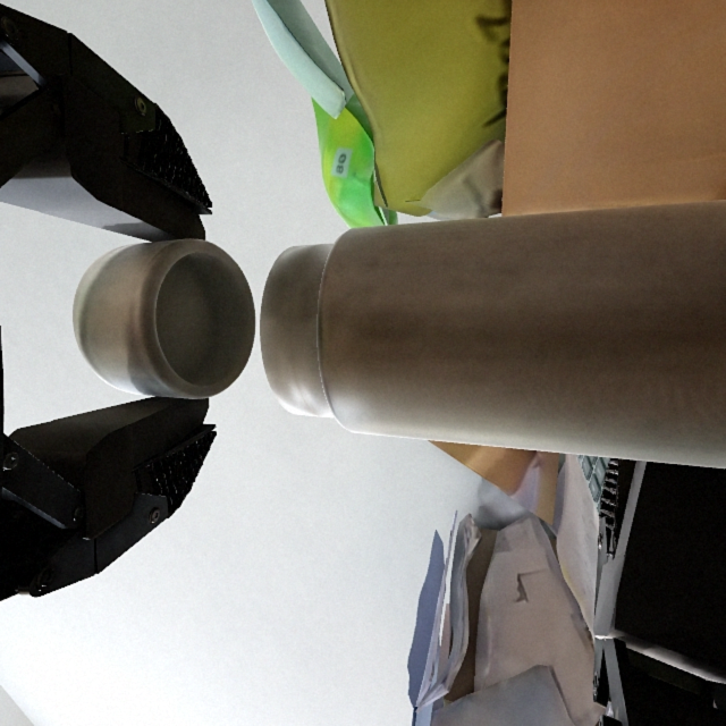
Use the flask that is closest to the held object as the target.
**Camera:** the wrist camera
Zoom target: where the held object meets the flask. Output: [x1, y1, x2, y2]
[100, 80, 420, 400]
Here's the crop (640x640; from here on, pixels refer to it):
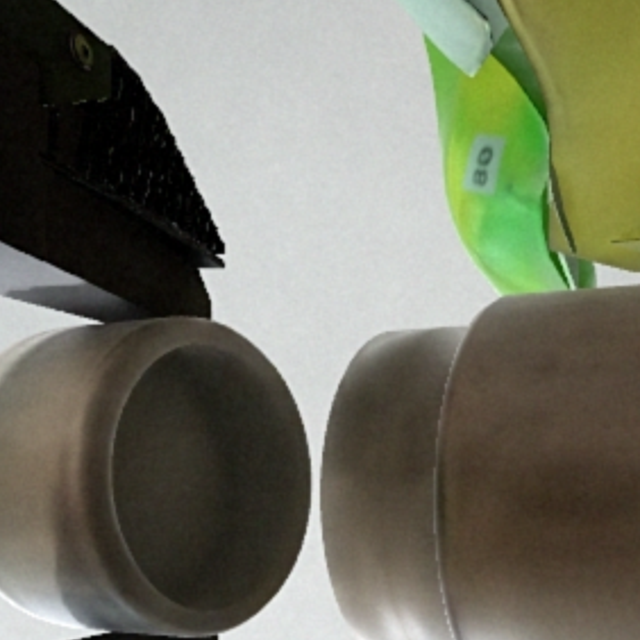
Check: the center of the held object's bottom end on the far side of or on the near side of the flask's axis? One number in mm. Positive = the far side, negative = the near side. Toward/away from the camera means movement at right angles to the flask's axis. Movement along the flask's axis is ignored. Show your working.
Leading end at (222, 479), flask at (408, 502)
Gap along the axis ≈ 47.2 mm
Pushed straight on, it lands at (441, 478)
Its miss has a component of 33.3 px to the far side
Scale that way ≈ 2.58 px/mm
Offset = 33.3 / 2.58 = 12.9 mm
=> 12.9
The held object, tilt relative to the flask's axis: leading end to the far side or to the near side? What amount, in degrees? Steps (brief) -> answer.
Leading end at (222, 479)
30 mm back along its center line: (106, 479)
If it were straight, that would be at (103, 480)
The difference has a component of 3.4 px to the far side
At about 3.9 px/mm, that's 3.4 / 3.9 = 0.9 mm
Its rear end leans asin(0.9 / 30) = 2° that way, so its leading end points to the near side
=> 2 degrees to the near side
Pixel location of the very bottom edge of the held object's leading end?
(226, 634)
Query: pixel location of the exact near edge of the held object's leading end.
(88, 477)
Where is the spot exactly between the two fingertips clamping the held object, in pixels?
(218, 481)
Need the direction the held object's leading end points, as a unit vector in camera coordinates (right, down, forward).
[0.94, 0.04, -0.35]
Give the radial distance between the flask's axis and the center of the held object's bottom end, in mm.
13.5
